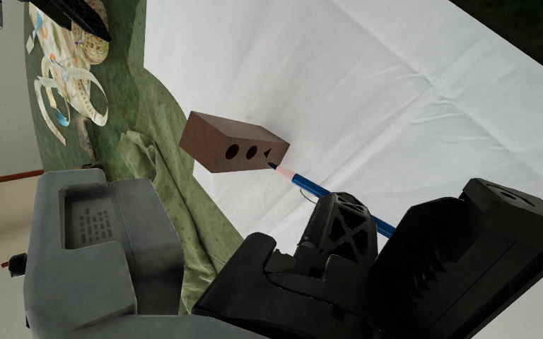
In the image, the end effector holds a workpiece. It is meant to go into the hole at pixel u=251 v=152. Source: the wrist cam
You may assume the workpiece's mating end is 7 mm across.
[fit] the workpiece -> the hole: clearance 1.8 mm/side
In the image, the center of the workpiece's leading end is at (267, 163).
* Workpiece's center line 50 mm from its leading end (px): (334, 200)
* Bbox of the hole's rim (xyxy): [246, 145, 257, 159]
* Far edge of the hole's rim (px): (255, 154)
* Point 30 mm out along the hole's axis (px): (286, 176)
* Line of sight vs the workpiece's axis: 66.4 deg
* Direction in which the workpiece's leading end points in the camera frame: [-0.80, -0.46, 0.38]
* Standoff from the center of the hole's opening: 10.5 mm
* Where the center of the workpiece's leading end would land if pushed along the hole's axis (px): (256, 155)
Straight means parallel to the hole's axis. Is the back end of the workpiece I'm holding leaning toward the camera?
No.
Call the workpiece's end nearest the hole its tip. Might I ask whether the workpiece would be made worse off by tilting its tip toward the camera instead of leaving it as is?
Yes
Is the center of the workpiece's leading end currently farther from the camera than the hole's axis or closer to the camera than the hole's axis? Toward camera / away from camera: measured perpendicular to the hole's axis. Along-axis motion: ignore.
Farther
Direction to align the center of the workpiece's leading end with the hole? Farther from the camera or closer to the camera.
Closer
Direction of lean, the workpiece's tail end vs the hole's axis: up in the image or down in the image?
Up
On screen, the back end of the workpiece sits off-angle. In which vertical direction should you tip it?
Down
